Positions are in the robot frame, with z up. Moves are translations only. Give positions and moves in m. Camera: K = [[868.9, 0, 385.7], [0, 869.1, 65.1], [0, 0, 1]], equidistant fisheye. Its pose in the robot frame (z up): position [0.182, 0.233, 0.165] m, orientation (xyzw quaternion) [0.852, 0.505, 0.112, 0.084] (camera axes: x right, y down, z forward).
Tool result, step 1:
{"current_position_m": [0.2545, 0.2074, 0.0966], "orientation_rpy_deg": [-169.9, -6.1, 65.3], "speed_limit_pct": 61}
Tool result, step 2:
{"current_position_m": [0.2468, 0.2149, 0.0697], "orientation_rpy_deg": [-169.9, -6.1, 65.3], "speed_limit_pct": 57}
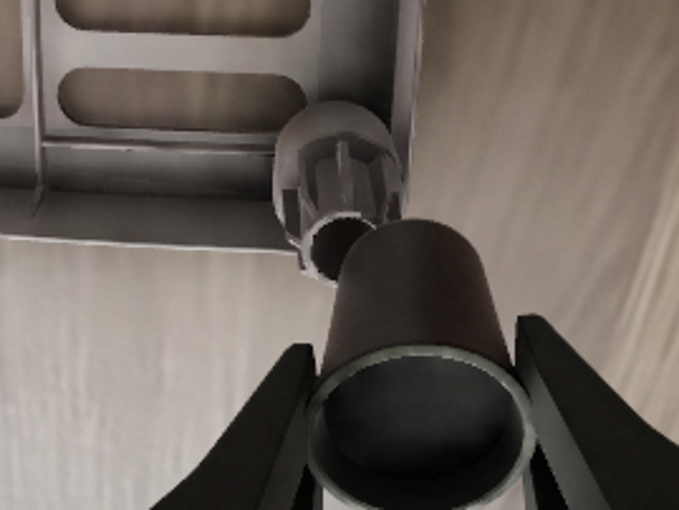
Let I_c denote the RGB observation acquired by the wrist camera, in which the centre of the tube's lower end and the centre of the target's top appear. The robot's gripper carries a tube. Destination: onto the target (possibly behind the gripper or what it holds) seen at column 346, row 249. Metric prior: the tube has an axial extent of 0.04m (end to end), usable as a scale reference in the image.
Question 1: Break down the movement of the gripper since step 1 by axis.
[-0.0077, 0.0075, -0.0269]
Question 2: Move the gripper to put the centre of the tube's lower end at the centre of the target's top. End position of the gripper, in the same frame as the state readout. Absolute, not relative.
[0.2388, 0.2078, 0.0658]
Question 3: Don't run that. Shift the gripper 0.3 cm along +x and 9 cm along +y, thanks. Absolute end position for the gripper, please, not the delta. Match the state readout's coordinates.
[0.2498, 0.3049, 0.0697]
